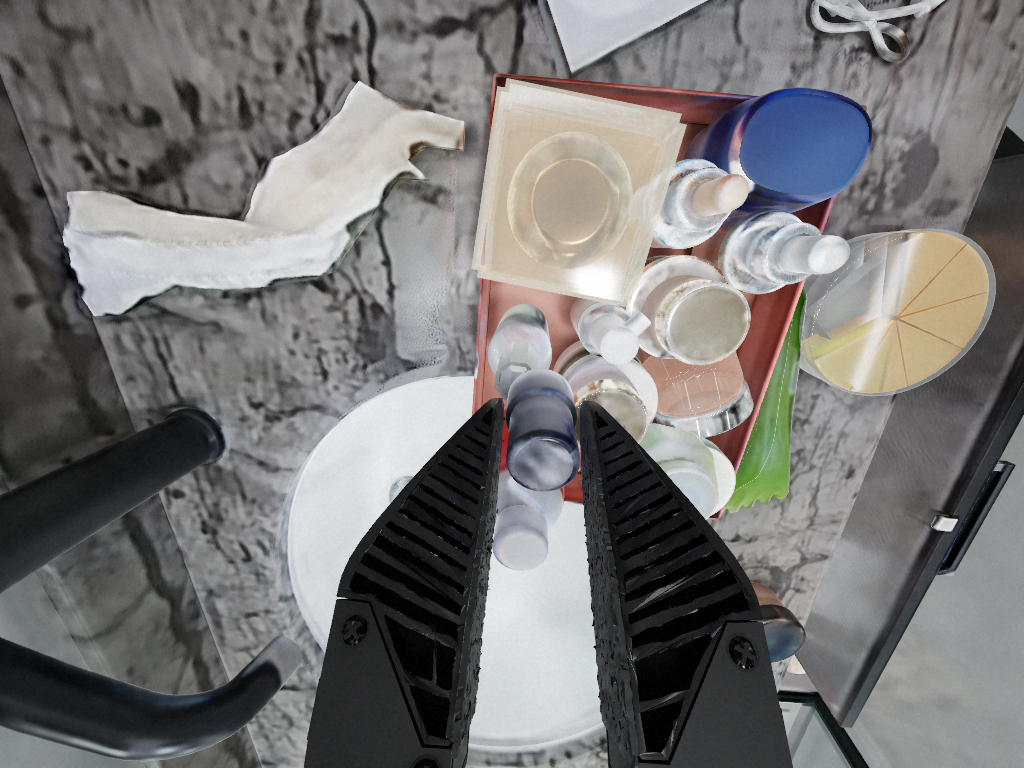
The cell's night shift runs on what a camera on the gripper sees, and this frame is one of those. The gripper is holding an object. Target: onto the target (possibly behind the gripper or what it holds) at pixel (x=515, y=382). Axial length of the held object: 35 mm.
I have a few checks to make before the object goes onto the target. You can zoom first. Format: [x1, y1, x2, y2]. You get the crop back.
[460, 350, 610, 500]
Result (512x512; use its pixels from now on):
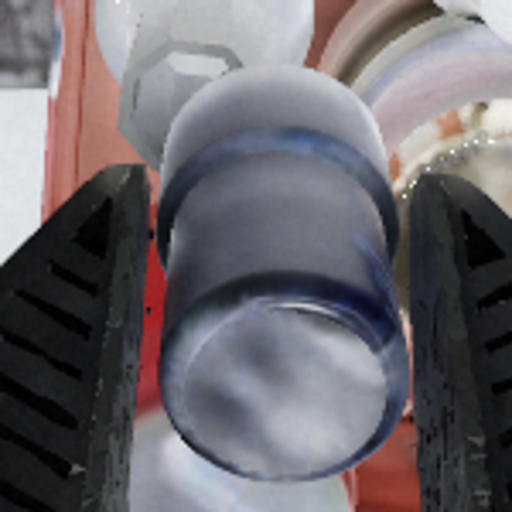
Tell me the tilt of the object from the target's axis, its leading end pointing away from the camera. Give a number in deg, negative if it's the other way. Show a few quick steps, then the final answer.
Leading end at (273, 165)
30 mm back along its center line: (282, 351)
If it were straight, that would be at (278, 321)
The difference has a component of 29.8 px further from the camera
At about 12.02 px/mm, that's 29.8 / 12.02 = 2.5 mm
Its back end leans asin(2.5 / 30) = 5° that way, so its leading end points nearer to the camera
So: -5
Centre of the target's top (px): (190, 110)
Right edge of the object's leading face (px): (384, 171)
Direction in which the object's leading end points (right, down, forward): [0.05, -0.42, 0.91]
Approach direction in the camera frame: [0.06, -0.34, 0.94]
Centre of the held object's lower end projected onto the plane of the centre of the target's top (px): (271, 111)
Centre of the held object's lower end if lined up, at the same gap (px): (182, 164)
